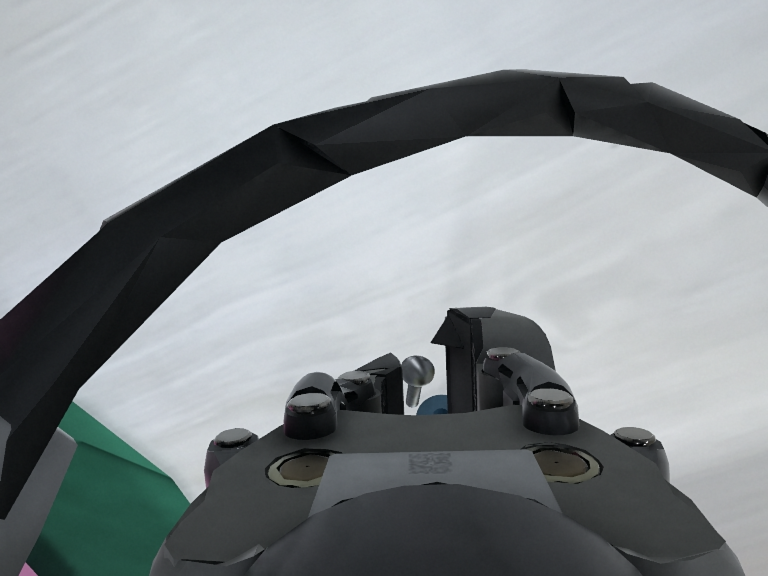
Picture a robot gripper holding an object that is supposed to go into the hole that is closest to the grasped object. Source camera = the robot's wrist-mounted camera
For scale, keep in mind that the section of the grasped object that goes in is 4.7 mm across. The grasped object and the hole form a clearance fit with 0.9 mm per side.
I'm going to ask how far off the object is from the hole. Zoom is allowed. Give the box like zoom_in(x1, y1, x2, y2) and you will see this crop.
zoom_in(330, 320, 470, 460)
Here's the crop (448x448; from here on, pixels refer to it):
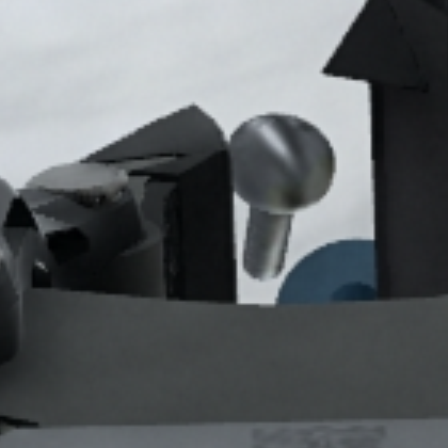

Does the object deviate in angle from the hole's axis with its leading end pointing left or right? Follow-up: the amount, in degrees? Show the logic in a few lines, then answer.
Leading end at (262, 264)
20 mm back along its center line: (278, 165)
If it were straight, that would be at (236, 159)
The difference has a component of 40.1 px right
At about 9.56 px/mm, that's 40.1 / 9.56 = 4.2 mm
Its rear end leans asin(4.2 / 20) = 12° that way, so its leading end points left
=> 12 degrees left

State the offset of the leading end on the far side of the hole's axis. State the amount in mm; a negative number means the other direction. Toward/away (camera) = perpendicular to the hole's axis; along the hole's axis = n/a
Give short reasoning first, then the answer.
Leading end at (262, 264), hole at (354, 306)
Gap along the axis ≈ 14.8 mm
Pushed straight in, it lands at (279, 333)
Its miss has a component of 11.2 px towards the camera
Scale that way ≈ 7.38 px/mm
Offset = 11.2 / 7.38 = 1.5 mm
=> -1.5

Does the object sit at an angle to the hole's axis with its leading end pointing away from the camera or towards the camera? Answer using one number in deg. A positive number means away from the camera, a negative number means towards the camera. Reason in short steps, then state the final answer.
Leading end at (262, 264)
20 mm back along its center line: (278, 165)
If it were straight, that would be at (236, 159)
The difference has a component of 11.7 px towards the camera
At about 7.74 px/mm, that's 11.7 / 7.74 = 1.5 mm
Its rear end leans asin(1.5 / 20) = 4° that way, so its leading end points away from the camera
=> 4
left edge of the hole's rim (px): (328, 311)
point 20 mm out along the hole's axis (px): (337, 210)
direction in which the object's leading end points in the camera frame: [-0.05, 0.68, 0.74]
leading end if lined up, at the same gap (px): (342, 236)
